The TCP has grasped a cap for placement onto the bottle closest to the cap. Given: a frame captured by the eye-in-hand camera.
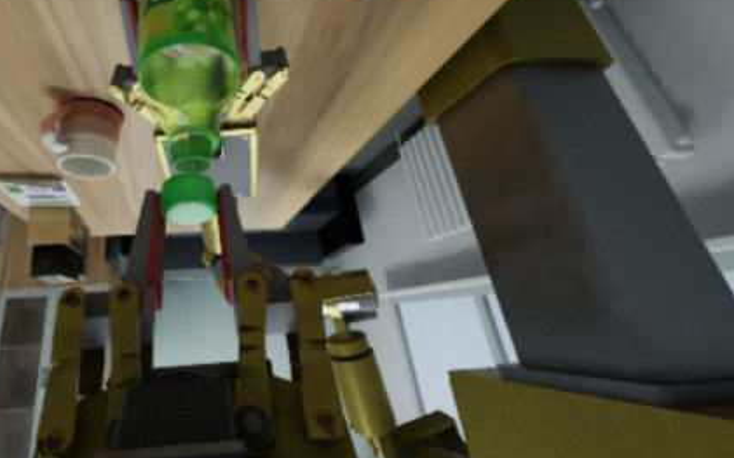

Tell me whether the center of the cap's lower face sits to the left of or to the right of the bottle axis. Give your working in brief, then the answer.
Leading end at [188, 186], bottle at [192, 166]
Gap along the axis ≈ 13.4 mm
Pushed straight on, it lands at [187, 163]
Its miss has a component of 5.3 px to the left
Scale that way ≈ 1.79 px/mm
Offset = 5.3 / 1.79 = 3.0 mm
=> Left

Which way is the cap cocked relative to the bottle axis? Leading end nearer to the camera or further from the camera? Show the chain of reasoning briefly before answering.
If it were straight, the cap would be seen about 68° from end-on
It's seen about 59° from end-on
Its rear end leans 68 - 59 = 9° nearer to the camera, so its leading end points further from the camera
=> Further
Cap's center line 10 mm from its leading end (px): [189, 202]
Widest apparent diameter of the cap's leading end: 52 px
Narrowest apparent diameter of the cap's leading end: 26 px
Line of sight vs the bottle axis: 65 deg
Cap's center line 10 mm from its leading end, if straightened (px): [188, 203]
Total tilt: 9 deg
